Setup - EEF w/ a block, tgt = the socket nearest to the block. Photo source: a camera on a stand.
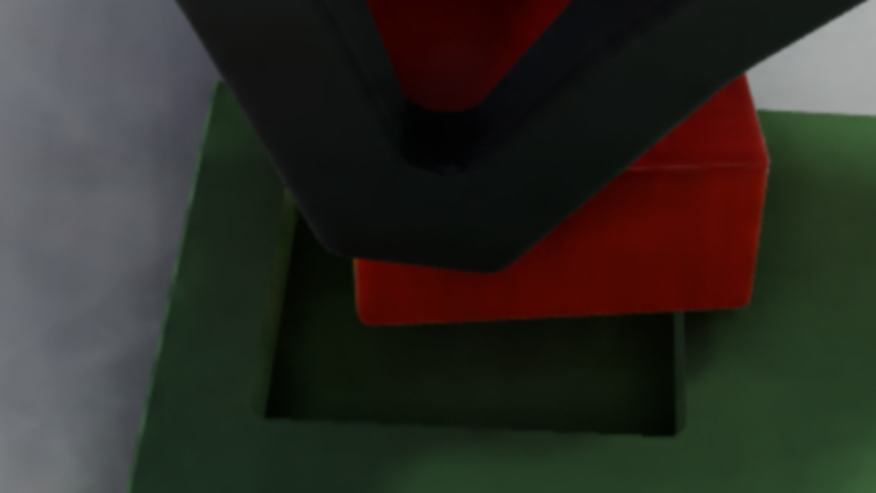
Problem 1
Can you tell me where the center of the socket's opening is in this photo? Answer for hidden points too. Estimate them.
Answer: (478, 276)

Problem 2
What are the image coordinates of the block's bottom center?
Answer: (537, 190)

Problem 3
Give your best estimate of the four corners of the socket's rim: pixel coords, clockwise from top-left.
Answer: (294, 133), (680, 153), (686, 437), (246, 417)

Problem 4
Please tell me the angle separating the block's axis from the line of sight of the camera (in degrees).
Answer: 49

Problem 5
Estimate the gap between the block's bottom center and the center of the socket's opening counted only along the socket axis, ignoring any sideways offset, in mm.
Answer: 4

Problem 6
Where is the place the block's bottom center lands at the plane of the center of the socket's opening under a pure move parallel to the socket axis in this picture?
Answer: (535, 225)

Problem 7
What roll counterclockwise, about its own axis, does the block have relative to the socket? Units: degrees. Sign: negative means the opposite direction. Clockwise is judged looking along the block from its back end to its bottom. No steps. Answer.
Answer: 8

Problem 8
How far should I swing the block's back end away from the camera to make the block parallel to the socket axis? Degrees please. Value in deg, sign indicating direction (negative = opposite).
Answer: 0

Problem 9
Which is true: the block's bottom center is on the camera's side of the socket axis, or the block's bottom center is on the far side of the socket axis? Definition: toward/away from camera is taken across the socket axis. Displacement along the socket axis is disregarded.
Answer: Far side

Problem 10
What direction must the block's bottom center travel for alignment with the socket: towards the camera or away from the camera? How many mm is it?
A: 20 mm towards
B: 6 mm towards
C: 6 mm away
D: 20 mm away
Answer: B

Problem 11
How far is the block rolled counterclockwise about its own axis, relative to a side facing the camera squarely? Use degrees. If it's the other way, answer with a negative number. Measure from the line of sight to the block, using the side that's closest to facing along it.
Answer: 8
